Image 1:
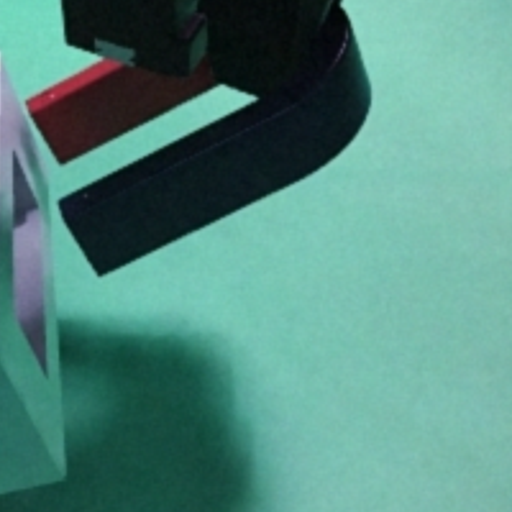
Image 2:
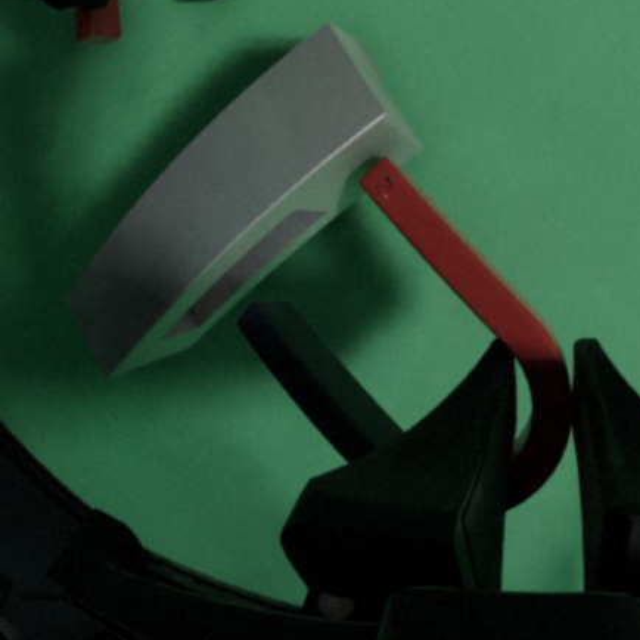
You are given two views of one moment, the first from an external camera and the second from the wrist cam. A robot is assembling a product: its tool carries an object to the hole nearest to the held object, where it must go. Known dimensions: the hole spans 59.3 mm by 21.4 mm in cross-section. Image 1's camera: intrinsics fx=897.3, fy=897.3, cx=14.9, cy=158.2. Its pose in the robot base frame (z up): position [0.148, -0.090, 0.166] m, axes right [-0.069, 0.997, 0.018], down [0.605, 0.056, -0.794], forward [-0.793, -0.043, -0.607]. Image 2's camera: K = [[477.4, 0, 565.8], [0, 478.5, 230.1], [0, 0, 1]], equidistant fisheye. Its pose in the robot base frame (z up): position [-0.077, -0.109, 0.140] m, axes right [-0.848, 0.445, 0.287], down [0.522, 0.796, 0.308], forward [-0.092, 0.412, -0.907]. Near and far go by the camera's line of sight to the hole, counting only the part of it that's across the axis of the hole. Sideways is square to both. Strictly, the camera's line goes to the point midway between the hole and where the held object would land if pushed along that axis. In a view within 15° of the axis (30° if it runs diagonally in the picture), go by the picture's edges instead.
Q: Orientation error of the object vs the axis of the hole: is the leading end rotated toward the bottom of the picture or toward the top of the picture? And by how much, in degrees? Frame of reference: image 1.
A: down, 11°
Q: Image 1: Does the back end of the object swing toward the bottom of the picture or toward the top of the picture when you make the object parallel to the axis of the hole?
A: down
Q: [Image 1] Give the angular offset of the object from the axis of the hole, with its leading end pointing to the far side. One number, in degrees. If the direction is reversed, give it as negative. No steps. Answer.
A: -2
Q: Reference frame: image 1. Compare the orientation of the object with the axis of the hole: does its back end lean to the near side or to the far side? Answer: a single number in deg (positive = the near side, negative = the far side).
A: -2
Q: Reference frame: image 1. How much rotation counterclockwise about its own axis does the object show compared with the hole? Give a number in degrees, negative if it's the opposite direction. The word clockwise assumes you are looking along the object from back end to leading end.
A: 0
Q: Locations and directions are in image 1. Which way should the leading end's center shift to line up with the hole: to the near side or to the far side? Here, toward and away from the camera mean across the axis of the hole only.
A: near side
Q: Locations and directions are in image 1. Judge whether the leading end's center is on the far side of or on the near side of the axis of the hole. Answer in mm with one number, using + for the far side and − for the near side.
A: 20.8
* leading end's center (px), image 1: (57, 182)
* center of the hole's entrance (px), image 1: (28, 253)
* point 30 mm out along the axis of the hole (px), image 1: (152, 219)
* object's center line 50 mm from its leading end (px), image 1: (235, 92)
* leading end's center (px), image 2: (318, 245)
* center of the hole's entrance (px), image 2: (237, 277)
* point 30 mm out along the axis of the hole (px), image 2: (298, 369)
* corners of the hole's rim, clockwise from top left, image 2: (158, 341), (294, 209), (327, 212), (199, 327)
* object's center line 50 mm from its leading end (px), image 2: (448, 393)
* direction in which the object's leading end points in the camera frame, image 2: [-0.70, -0.71, 0.05]
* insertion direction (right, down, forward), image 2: [-0.59, -0.81, -0.07]
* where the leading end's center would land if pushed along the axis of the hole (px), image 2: (302, 220)
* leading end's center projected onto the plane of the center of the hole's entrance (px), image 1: (28, 191)
